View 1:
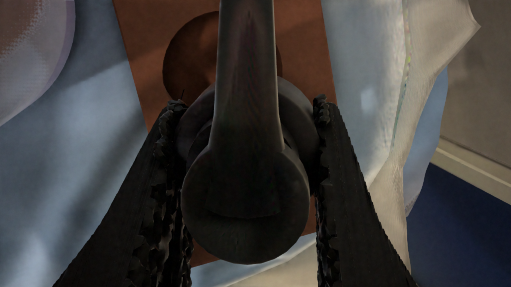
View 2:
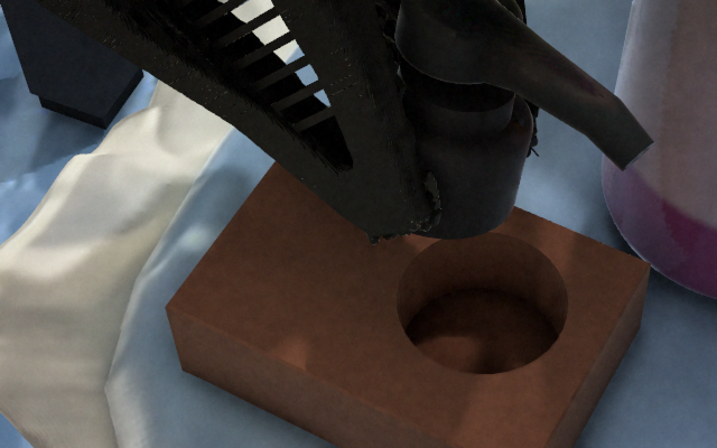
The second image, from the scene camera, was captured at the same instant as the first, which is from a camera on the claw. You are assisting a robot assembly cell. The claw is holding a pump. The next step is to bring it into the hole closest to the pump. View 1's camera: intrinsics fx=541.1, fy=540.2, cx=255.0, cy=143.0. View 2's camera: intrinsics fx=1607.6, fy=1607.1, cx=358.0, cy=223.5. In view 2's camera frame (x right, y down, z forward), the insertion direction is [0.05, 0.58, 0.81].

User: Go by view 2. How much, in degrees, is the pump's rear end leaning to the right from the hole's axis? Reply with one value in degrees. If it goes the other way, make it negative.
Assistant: 10.7
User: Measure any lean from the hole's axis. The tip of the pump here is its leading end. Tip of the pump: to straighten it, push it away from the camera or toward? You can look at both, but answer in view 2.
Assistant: Away
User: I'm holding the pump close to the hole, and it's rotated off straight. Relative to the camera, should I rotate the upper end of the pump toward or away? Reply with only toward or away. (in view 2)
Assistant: toward
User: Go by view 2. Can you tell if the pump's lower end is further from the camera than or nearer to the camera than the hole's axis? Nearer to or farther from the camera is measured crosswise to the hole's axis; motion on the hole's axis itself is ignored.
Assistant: further
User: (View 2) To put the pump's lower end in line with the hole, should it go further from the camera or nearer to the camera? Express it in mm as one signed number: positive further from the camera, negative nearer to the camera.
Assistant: -5.5
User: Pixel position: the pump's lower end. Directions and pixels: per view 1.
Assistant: (253, 139)
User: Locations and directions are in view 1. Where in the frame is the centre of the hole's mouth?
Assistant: (223, 73)
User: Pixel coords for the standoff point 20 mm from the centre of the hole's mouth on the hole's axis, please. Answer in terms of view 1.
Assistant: (236, 84)
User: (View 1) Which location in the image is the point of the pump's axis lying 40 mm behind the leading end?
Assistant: (232, 201)
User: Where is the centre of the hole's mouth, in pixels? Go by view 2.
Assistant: (482, 300)
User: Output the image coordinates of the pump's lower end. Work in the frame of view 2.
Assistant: (432, 182)
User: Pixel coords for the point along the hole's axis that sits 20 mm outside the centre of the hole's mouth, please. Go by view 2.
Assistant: (483, 242)
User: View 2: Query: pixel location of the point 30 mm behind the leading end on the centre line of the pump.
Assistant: (463, 51)
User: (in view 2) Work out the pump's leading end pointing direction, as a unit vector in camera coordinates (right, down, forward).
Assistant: [-0.14, 0.73, 0.67]
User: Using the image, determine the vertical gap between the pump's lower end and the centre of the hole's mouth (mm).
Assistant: 31.0 mm
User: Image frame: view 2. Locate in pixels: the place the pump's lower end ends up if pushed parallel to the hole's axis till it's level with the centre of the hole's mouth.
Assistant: (434, 277)
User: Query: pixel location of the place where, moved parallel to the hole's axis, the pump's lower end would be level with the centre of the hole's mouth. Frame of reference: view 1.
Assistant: (230, 111)
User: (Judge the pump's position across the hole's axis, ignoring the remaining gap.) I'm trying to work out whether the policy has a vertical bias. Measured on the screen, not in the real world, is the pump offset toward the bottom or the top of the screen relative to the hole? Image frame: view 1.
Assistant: Bottom
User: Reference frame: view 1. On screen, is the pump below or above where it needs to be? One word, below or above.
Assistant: below
